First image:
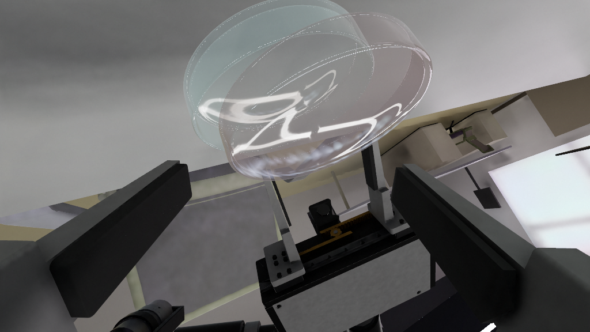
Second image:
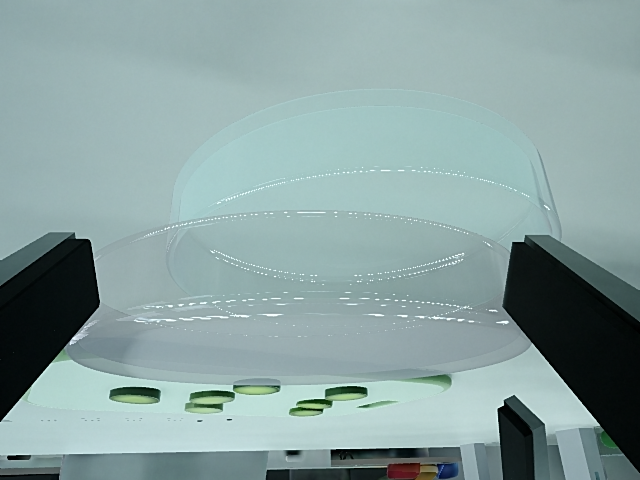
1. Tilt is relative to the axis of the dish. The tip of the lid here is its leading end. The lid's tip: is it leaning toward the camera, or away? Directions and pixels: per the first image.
away
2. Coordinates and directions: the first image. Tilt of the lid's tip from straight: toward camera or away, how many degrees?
Away, 4°
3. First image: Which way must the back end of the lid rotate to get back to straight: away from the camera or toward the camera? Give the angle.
Away from the camera, 4°
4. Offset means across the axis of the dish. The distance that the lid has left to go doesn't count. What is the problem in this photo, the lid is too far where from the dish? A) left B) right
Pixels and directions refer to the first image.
B
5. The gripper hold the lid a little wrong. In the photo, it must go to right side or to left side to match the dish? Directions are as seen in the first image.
Left side
